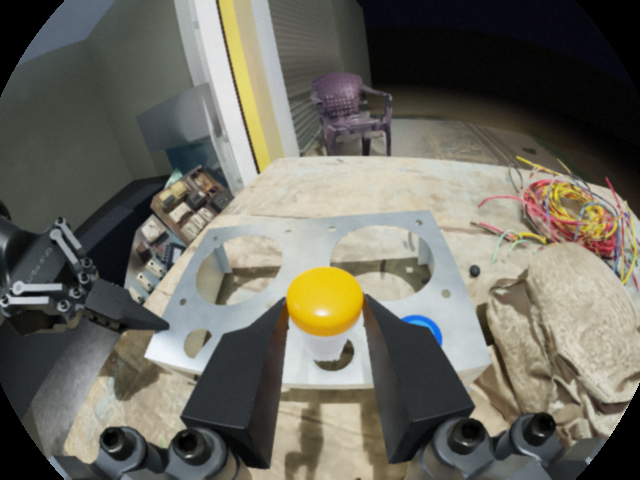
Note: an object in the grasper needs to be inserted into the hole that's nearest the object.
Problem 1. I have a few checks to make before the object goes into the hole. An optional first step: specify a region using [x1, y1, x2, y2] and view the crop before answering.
[250, 290, 380, 420]
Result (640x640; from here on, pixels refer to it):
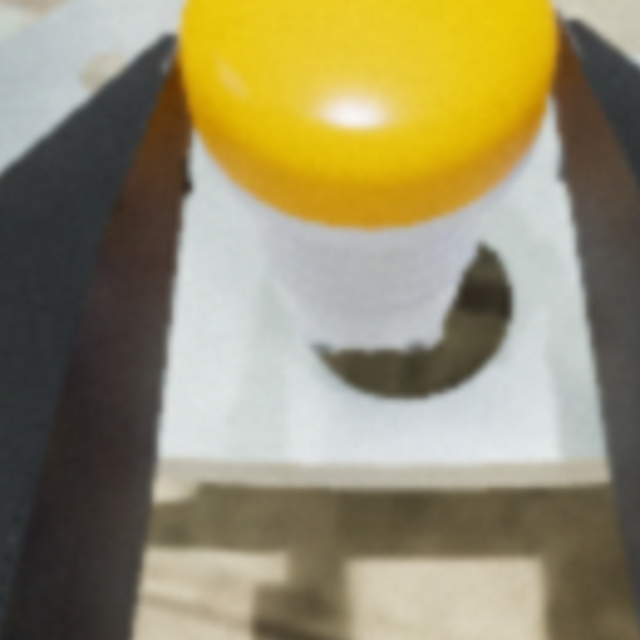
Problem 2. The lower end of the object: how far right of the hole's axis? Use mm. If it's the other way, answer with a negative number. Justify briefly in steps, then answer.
Bottom at x=368, y=307, hole at x=408, y=304
Gap along the axis ≈ 2.2 mm
Pushed straight in, it lands at x=370, y=315
Its miss has a component of 39.2 px left
Scale that way ≈ 9.71 px/mm
Offset = 39.2 / 9.71 = 4.0 mm
So: -4.0
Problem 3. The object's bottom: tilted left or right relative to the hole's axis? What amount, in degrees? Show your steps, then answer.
Bottom at x=368, y=307
30 mm back along its center line: x=368, y=150
If it were straight, that would be at x=321, y=167
The difference has a component of 49.7 px right
At about 12.31 px/mm, that's 49.7 / 12.31 = 4.0 mm
Its back end leans asin(4.0 / 30) = 8° that way, so its bottom points left
So: Left, 8 degrees
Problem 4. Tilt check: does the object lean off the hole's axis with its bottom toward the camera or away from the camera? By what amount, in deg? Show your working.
If it were straight, the object would be seen about 24° from end-on
It's seen about 26° from end-on
Its back end leans 26 - 24 = 2° away from the camera, so its bottom points toward the camera
So: Toward, 2 degrees
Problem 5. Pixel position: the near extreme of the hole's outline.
x=437, y=396
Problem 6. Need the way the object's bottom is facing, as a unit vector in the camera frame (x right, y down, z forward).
[0.02, 0.79, 0.61]
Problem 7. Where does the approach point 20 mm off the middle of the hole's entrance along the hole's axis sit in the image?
x=386, y=219
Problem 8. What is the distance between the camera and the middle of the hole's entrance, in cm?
12.7 cm
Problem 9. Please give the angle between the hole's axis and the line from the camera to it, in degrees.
23 degrees
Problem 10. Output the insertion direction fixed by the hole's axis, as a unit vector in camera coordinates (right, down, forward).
[0.14, 0.75, 0.64]
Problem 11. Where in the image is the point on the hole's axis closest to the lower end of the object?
x=406, y=296
